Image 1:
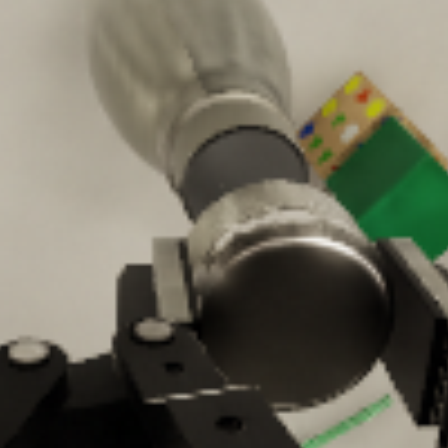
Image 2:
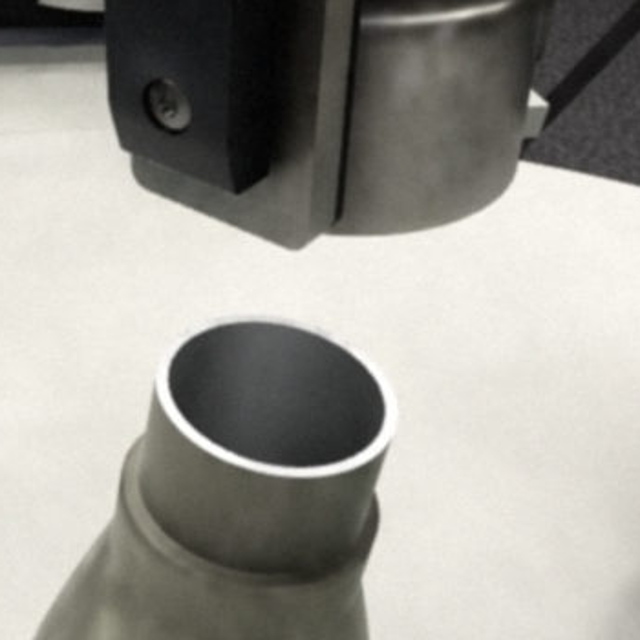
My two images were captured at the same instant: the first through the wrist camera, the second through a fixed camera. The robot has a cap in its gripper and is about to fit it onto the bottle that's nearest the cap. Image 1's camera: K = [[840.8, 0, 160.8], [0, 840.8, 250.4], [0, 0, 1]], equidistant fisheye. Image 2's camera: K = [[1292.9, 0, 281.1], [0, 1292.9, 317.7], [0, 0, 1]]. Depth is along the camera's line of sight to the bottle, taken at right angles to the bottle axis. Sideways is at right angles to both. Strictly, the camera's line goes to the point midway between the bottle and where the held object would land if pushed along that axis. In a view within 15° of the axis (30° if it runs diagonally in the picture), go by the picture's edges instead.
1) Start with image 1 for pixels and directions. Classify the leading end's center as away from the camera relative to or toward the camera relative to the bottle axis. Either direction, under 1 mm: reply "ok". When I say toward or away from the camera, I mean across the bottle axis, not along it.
ok
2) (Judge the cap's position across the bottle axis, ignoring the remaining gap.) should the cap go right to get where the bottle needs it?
yes
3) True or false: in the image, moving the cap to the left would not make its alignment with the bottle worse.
False
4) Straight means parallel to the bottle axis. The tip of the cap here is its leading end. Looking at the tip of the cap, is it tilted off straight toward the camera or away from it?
Away
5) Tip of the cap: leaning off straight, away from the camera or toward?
Away
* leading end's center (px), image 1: (271, 269)
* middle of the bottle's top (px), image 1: (245, 186)
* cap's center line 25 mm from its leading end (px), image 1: (295, 324)
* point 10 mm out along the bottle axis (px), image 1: (254, 204)
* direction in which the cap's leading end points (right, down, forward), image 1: [-0.06, -0.37, 0.93]
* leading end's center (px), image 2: (339, 156)
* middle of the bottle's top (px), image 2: (277, 389)
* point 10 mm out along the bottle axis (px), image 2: (293, 329)
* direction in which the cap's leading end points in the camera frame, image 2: [-0.04, 0.82, 0.57]
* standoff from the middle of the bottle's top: 36.6 mm
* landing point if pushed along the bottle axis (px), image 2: (277, 402)
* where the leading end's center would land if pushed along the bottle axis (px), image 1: (236, 191)
